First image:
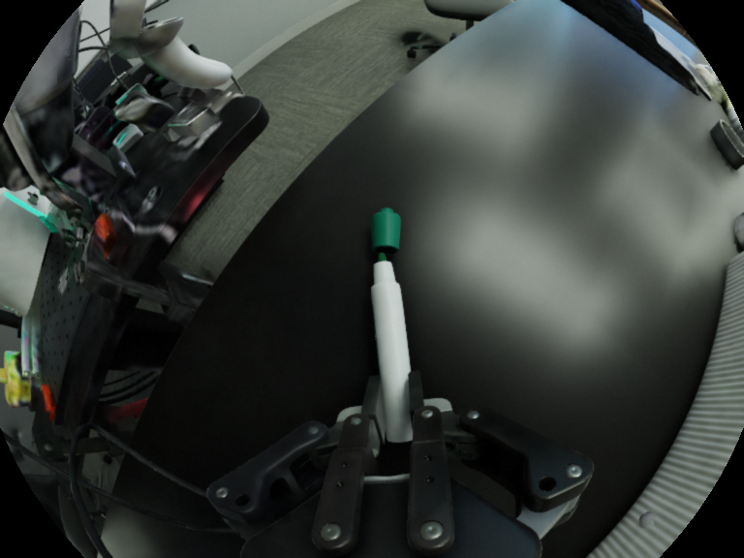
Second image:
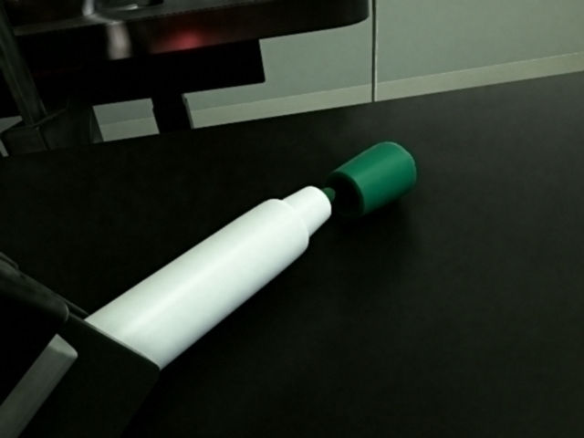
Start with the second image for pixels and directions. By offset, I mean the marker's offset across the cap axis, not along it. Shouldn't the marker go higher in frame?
No
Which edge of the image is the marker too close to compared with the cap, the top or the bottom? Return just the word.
top
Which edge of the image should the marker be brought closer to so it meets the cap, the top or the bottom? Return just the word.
bottom
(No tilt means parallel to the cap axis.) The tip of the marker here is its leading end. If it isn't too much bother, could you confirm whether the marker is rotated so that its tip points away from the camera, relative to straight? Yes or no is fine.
Yes
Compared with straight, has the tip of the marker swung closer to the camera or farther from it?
farther
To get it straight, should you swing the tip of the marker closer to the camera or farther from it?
closer
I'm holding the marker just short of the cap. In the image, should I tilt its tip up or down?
Down
